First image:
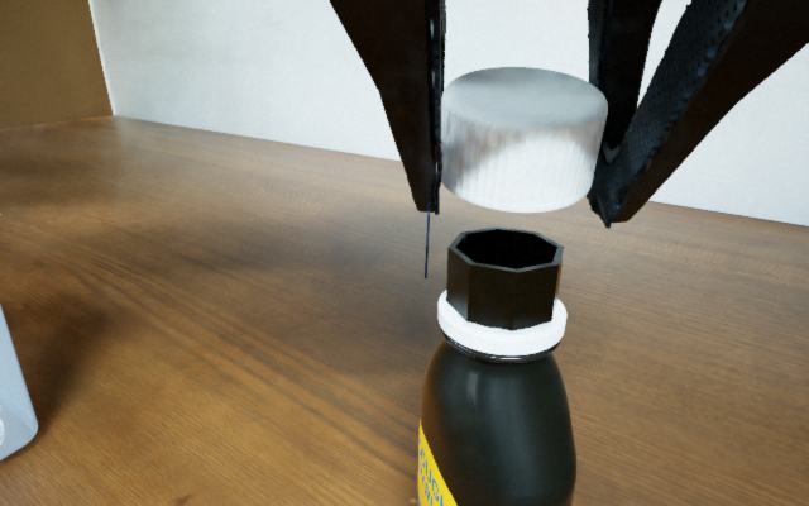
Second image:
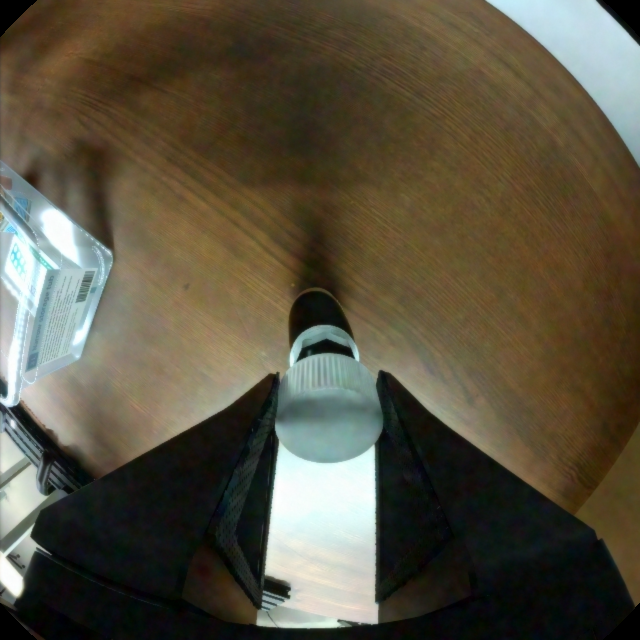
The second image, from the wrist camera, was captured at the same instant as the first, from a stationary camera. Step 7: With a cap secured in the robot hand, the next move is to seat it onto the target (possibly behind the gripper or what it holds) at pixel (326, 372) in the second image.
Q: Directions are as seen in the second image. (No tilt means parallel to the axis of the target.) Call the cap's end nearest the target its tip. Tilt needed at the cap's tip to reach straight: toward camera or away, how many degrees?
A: Away, 14.3°
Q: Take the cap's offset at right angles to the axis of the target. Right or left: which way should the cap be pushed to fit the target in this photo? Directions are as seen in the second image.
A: It should be pushed to the right.
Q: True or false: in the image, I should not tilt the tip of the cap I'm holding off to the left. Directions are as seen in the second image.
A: False
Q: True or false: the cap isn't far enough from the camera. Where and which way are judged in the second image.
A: False
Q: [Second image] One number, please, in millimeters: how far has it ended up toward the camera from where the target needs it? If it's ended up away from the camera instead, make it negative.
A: -1.6 mm
